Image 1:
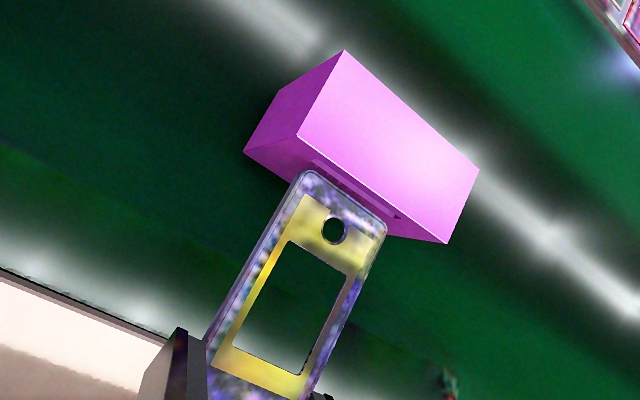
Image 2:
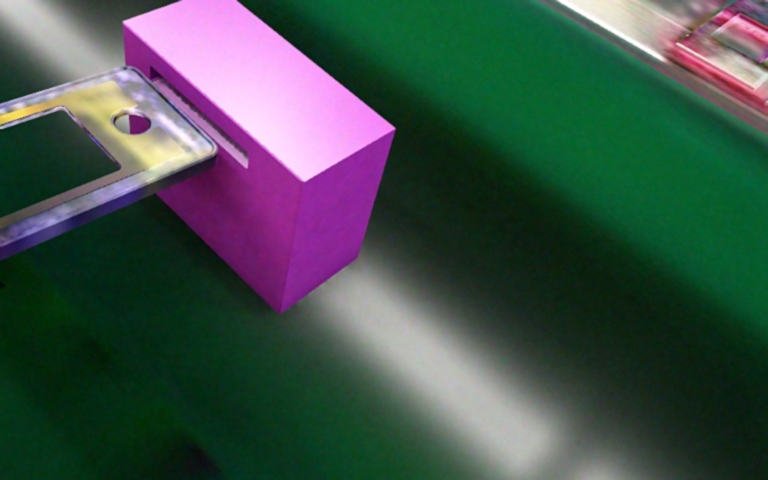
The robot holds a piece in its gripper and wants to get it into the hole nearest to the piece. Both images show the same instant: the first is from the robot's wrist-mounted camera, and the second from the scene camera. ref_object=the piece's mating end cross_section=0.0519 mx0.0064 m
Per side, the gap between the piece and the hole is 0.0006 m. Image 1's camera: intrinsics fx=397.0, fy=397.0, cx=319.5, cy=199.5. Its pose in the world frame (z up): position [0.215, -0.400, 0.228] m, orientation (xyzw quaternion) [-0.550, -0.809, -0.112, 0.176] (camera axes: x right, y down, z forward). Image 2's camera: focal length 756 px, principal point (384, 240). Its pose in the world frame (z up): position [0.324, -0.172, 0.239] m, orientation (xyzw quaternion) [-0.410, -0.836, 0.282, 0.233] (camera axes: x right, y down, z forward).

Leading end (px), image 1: (348, 196)
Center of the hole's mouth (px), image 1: (357, 190)
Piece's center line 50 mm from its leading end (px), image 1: (296, 298)
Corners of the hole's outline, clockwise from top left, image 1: (310, 160), (317, 158), (402, 219), (392, 218)
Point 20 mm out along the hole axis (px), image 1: (338, 228)
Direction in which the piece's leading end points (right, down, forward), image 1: [0.45, -0.85, 0.28]
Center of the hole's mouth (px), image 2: (197, 116)
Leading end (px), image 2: (176, 111)
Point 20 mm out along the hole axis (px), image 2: (148, 139)
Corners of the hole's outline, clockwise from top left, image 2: (149, 64), (249, 153), (247, 169), (150, 81)
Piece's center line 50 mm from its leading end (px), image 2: (35, 164)
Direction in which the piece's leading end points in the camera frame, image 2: [0.68, -0.42, 0.60]
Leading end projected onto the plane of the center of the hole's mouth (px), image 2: (190, 105)
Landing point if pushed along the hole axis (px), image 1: (353, 186)
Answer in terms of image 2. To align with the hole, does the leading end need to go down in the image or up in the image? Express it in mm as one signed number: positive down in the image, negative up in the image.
4.2
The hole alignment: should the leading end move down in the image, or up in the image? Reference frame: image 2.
Down
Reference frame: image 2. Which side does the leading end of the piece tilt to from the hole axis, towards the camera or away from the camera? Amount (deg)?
Away, 1°
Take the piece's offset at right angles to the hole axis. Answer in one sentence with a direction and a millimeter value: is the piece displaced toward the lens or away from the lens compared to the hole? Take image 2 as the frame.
It is displaced 1.4 mm away from the lens.
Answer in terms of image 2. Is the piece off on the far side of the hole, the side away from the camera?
Yes
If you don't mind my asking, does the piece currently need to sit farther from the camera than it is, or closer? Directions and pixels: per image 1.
farther
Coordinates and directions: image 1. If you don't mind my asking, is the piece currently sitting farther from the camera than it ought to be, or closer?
closer
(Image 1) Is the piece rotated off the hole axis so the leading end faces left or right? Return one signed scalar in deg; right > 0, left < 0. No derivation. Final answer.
0
